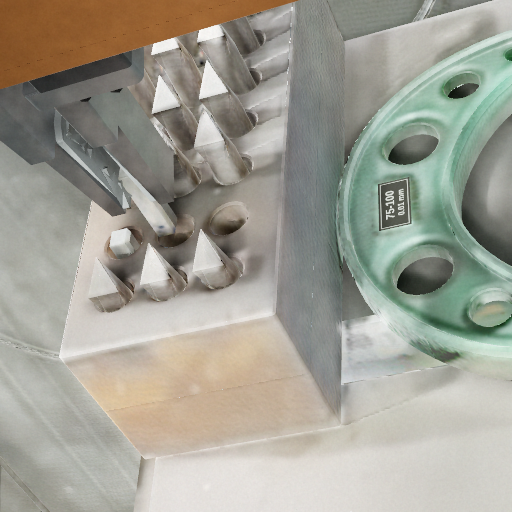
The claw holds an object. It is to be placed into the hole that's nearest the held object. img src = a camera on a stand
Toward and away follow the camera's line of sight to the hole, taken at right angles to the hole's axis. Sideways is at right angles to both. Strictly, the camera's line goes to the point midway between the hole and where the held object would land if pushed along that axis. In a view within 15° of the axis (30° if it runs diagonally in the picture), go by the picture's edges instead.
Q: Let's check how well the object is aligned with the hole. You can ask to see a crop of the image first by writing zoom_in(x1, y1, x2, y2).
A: zoom_in(120, 180, 220, 280)
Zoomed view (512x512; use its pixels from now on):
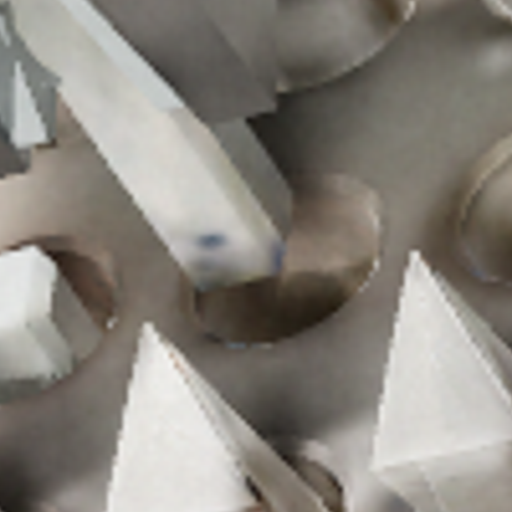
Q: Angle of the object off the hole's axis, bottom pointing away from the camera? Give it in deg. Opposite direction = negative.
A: 2
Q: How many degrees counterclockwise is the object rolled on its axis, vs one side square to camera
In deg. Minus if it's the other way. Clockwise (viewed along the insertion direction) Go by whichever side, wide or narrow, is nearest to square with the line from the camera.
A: -30
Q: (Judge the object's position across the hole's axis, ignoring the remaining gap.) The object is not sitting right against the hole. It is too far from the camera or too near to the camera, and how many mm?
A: Too far from the camera, by 2.5 mm.
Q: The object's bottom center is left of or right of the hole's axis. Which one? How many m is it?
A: Left, 0.0010 m
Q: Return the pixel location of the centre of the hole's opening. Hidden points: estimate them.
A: [282, 259]
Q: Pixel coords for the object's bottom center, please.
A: [251, 241]
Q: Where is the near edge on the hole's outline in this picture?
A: [318, 317]
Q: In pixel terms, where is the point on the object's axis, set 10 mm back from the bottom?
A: [177, 133]
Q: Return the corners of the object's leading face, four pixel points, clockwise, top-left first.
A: [209, 213], [302, 191], [293, 270], [199, 292]
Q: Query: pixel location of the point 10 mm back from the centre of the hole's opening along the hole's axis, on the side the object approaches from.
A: [210, 144]
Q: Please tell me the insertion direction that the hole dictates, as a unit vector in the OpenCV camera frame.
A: [0.36, 0.64, 0.68]
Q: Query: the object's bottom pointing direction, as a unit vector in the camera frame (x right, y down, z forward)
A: [0.37, 0.60, 0.71]
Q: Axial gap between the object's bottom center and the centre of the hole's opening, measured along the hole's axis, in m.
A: 0.0003 m
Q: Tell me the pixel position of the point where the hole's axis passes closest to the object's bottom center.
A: [280, 256]
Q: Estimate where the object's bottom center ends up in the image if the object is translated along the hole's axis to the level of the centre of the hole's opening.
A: [253, 245]
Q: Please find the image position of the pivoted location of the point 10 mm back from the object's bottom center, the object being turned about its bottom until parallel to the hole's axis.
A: [178, 126]
